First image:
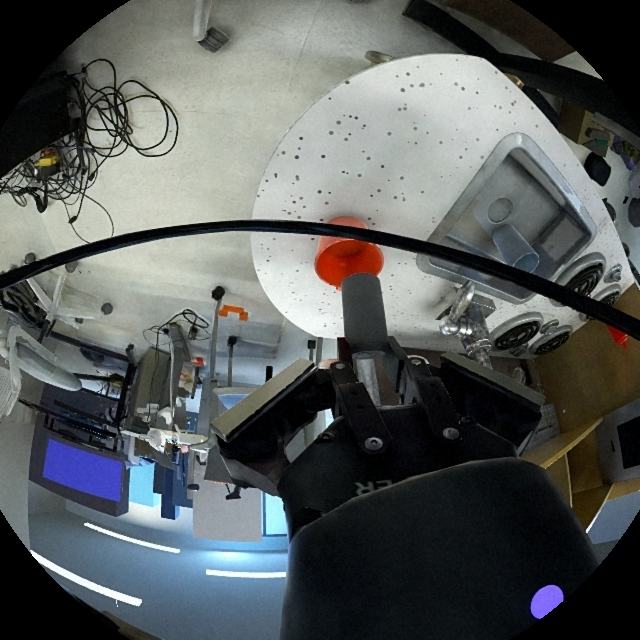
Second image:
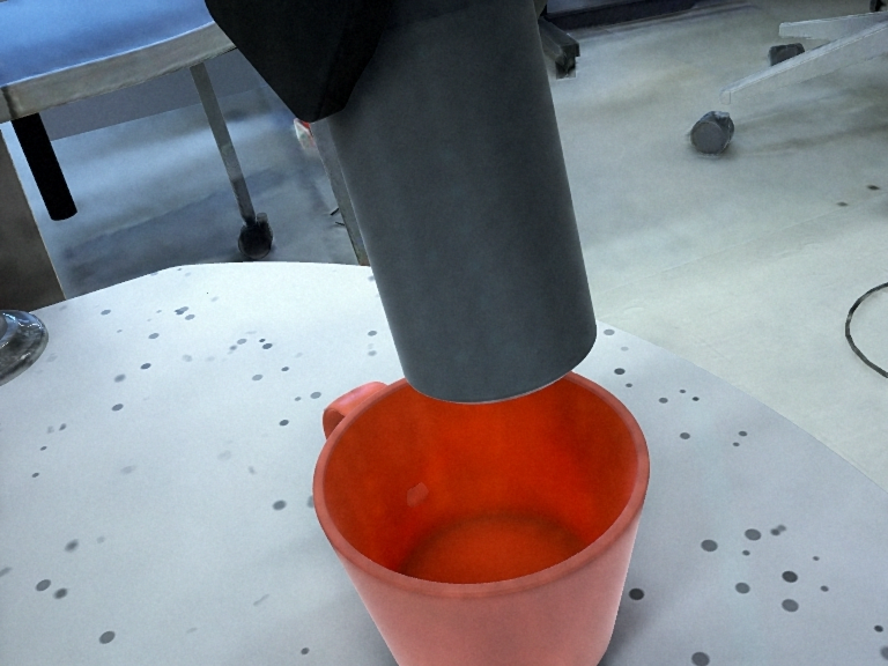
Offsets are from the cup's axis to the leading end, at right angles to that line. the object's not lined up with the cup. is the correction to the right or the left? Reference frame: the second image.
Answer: to the left

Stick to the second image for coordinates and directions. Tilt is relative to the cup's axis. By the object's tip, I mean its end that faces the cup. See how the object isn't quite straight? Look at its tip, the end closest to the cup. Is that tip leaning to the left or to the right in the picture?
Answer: Right

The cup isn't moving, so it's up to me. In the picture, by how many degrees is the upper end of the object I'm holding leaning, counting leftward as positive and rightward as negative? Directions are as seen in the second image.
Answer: 7°

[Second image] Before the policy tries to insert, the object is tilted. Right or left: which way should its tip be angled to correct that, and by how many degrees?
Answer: Left, 7 degrees

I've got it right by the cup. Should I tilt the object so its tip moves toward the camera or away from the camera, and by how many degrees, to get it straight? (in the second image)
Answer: Tip away from the camera, 8°

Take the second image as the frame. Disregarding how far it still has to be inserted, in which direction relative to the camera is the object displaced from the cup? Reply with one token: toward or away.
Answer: toward

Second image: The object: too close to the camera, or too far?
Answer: Too close
